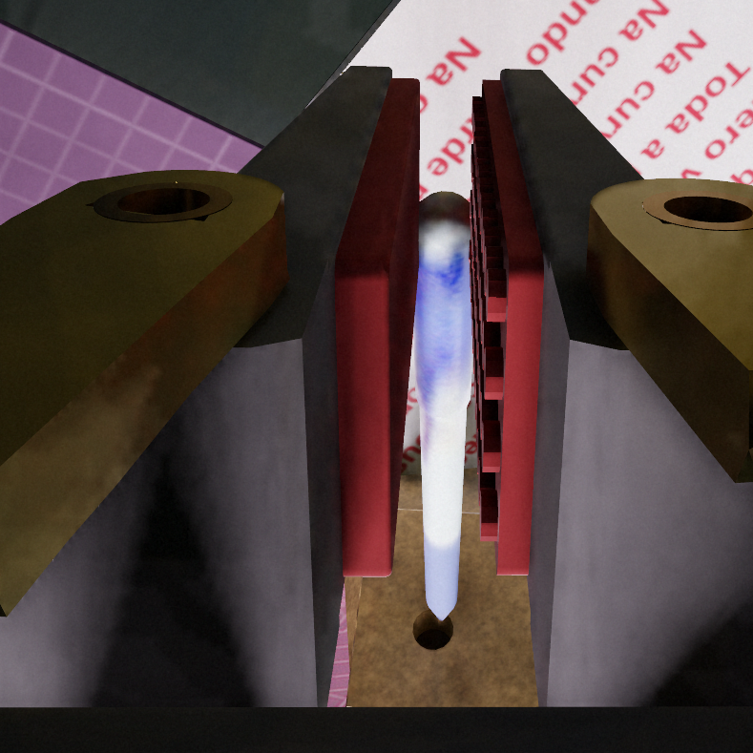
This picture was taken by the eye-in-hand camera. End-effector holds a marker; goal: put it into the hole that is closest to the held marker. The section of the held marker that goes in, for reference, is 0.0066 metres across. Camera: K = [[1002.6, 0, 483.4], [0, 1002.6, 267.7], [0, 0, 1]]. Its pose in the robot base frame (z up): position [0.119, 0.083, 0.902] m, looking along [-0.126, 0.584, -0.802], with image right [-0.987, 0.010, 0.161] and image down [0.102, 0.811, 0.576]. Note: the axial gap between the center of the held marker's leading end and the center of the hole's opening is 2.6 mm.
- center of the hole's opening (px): (433, 629)
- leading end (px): (441, 617)
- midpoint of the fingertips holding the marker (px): (444, 179)
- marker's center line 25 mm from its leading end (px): (441, 582)
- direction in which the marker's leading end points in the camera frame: [-0.04, 0.58, 0.81]
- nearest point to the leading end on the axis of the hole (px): (433, 625)
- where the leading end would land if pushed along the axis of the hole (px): (441, 621)
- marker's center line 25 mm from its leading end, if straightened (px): (441, 576)

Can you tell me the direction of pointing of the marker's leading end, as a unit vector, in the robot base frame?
[-0.01, 0.95, -0.33]

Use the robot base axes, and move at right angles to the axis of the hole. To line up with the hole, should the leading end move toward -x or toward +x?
+x

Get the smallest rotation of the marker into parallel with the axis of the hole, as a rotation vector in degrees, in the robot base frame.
[3, 0, 0]

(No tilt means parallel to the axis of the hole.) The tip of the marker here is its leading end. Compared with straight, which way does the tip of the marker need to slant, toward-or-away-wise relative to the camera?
Toward the camera

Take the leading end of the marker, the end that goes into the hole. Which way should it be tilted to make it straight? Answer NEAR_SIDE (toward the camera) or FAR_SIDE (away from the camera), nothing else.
NEAR_SIDE

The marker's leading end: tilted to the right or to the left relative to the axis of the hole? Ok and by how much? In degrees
0°

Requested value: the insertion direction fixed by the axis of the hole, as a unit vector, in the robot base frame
[0.00, 0.96, -0.28]

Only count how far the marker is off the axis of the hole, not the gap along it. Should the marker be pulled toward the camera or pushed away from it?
pulled

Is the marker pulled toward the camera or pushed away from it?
pushed

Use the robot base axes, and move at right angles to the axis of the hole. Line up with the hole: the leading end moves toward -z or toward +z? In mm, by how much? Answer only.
1.5 mm +z
